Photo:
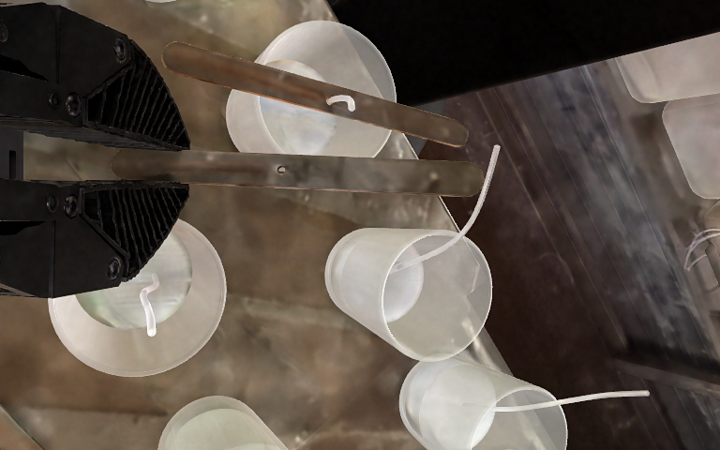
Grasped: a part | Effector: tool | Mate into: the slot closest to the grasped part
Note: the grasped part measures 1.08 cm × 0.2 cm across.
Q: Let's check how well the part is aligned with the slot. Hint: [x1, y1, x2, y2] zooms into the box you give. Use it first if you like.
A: [0, 60, 260, 320]
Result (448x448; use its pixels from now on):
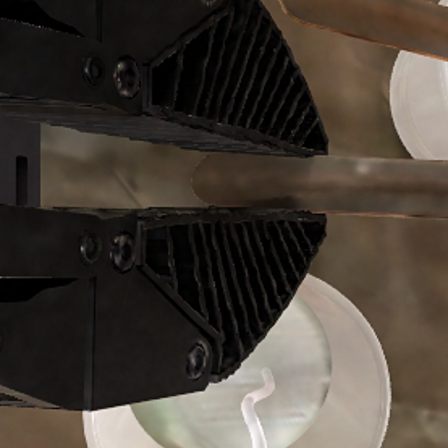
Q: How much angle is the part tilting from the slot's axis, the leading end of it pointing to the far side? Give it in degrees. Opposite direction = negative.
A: 1
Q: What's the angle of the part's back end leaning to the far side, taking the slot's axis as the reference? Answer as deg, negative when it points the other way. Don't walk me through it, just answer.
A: -1
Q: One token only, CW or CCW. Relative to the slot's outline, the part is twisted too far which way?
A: CW
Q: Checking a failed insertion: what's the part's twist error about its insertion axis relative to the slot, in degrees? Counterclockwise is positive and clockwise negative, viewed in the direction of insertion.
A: -11°
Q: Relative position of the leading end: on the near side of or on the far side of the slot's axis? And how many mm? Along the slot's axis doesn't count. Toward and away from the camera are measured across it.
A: Far side, 0.4 mm
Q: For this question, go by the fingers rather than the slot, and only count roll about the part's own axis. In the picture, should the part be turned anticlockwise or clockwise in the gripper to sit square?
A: anticlockwise
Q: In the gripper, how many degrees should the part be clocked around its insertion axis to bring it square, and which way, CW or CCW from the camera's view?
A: 11° CCW
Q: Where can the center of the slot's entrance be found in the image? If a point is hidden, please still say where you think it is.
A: (21, 187)
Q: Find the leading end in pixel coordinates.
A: (193, 178)
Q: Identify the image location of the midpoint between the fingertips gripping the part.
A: (265, 183)
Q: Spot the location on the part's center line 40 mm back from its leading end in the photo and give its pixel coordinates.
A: (397, 187)
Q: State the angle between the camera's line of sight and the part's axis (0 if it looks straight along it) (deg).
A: 60°
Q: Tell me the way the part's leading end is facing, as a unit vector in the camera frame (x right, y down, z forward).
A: [-0.99, -0.05, 0.11]
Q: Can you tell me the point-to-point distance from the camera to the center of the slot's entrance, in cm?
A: 22.4 cm
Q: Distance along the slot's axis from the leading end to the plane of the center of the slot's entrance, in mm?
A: 34.4 mm
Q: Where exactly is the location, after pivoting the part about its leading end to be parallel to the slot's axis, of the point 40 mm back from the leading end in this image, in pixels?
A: (399, 184)
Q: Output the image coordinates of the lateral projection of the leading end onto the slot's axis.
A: (192, 191)
